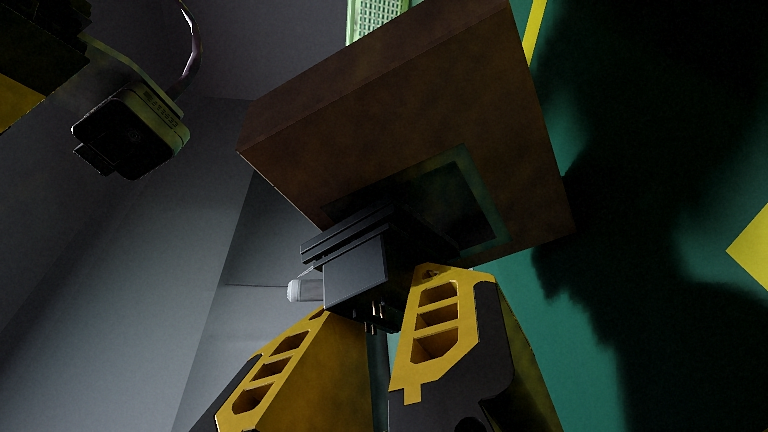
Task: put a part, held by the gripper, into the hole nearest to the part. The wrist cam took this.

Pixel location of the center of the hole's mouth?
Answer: [422, 225]
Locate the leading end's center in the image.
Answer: [381, 243]
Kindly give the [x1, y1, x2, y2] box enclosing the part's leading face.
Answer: [299, 191, 458, 281]
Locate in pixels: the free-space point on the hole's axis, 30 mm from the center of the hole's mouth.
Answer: [433, 291]
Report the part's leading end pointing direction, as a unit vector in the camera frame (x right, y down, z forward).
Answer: [-0.11, -0.80, 0.59]
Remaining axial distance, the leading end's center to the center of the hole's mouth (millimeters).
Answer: 3.9 mm
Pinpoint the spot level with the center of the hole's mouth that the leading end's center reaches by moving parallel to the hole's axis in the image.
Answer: [381, 235]
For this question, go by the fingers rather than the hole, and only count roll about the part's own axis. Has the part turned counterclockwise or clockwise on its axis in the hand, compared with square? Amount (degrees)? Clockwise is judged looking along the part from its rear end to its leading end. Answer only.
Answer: counterclockwise, 10.1°
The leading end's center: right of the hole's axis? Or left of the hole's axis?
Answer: left
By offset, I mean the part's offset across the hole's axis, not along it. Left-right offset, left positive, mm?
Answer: 16.4 mm
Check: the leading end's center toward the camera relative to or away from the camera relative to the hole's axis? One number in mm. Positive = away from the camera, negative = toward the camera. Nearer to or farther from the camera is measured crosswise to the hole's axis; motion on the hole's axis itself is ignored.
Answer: 3.8
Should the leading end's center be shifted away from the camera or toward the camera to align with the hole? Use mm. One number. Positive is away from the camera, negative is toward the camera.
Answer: -3.8
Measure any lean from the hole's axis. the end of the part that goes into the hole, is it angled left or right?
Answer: left
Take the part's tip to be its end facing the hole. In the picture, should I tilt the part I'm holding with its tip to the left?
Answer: No
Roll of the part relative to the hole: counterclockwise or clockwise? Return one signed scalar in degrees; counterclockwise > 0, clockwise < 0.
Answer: 9.8
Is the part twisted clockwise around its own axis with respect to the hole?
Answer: no
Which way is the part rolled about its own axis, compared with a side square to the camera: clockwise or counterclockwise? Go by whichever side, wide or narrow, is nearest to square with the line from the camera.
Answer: counterclockwise
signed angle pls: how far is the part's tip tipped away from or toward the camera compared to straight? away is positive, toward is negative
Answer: -6.6°
